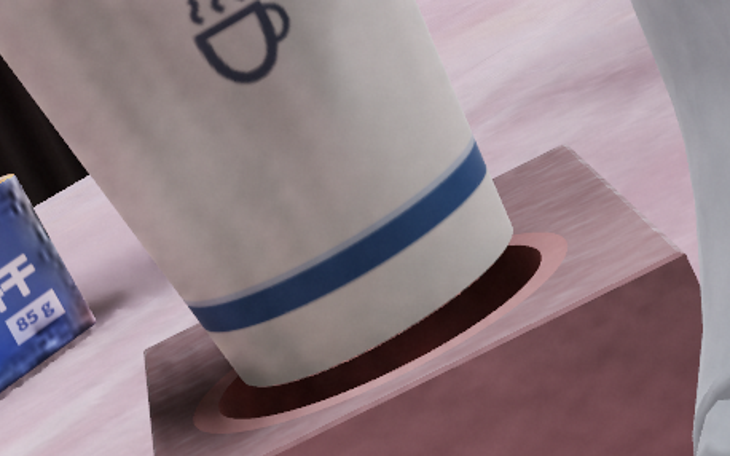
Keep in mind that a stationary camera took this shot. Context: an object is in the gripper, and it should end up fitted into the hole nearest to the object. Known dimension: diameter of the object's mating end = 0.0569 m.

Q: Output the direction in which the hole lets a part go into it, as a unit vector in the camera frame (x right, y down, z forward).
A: [0.43, 0.88, 0.22]
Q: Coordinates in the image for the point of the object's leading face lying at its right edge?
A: x=512, y=225
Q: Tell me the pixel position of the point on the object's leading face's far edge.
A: x=361, y=271
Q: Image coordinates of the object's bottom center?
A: x=377, y=302
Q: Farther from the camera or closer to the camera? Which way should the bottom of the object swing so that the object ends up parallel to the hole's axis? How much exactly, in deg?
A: Closer, 1°
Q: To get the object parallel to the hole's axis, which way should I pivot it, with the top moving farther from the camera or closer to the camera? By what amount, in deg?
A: Farther, 1°
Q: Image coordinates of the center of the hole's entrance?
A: x=379, y=330
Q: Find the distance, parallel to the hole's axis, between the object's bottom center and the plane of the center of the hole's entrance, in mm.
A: 2.4 mm
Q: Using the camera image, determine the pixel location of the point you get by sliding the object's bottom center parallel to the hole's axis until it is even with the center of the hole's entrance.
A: x=383, y=315
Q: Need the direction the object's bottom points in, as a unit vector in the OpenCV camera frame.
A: [0.48, 0.84, 0.24]
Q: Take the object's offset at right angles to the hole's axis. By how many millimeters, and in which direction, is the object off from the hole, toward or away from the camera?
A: 8.0 mm away from the camera
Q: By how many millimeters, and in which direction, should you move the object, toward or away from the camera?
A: 8.0 mm toward the camera
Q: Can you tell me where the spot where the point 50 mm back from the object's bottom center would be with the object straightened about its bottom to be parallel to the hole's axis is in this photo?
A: x=245, y=33
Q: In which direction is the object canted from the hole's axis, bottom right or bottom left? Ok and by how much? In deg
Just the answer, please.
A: Right, 4°
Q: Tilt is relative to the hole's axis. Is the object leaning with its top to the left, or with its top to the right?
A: Top to the left
